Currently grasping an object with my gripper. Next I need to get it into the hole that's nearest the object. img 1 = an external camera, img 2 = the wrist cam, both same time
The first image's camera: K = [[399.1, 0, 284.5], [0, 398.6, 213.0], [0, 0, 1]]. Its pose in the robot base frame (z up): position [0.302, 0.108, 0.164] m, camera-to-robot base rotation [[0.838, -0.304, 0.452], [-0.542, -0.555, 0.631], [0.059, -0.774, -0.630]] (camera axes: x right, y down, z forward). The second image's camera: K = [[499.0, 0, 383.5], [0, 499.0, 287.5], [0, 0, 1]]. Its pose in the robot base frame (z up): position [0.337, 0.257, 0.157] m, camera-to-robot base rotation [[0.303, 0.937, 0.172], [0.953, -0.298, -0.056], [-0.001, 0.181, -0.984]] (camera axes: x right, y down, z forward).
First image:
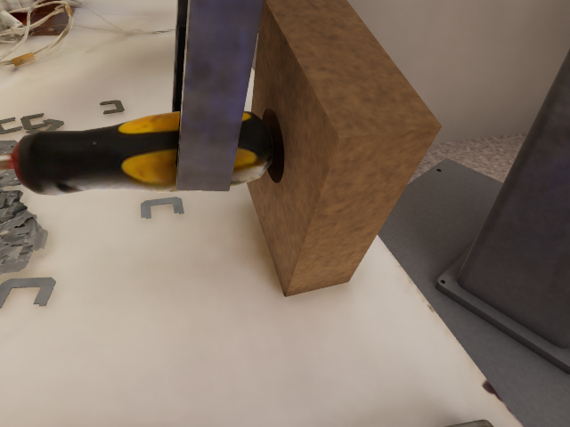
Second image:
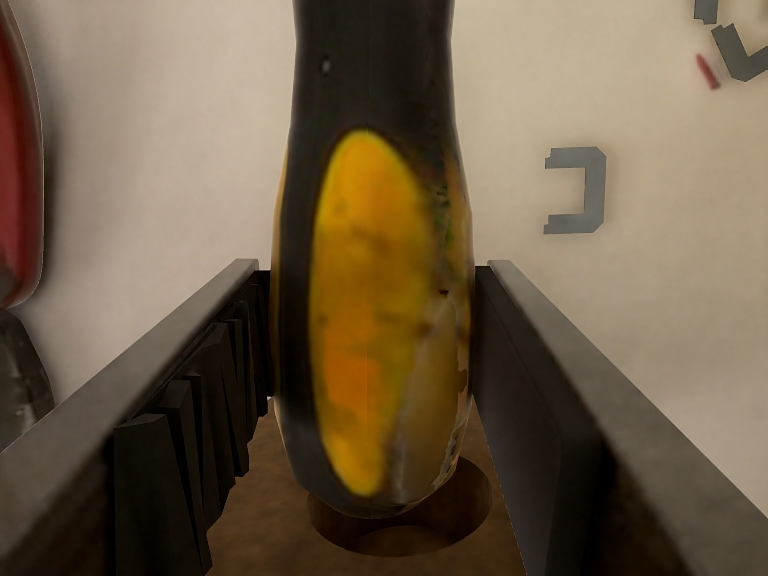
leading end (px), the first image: [270, 144]
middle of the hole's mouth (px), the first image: [271, 146]
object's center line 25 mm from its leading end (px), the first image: [213, 149]
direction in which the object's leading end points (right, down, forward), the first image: [0.97, -0.13, 0.22]
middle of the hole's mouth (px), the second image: [399, 491]
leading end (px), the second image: [372, 493]
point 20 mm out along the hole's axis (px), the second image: [392, 390]
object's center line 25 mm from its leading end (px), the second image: [374, 358]
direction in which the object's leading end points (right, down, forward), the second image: [-0.02, 0.99, 0.16]
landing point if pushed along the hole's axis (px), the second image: [373, 505]
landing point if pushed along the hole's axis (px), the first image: [275, 143]
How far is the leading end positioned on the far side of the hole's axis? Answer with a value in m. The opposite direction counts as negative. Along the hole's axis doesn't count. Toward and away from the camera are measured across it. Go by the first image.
-0.006
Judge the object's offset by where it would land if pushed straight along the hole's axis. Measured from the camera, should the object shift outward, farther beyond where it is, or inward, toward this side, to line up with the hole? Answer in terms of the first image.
Outward
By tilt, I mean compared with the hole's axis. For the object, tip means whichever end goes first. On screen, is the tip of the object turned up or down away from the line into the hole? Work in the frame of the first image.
down
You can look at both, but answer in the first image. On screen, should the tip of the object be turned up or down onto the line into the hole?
up
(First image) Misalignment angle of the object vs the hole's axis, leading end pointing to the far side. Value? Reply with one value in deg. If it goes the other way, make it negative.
-4.7
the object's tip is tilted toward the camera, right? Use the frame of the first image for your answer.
yes
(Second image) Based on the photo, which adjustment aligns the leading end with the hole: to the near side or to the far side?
far side
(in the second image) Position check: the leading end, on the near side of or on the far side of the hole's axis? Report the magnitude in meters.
near side, 0.004 m
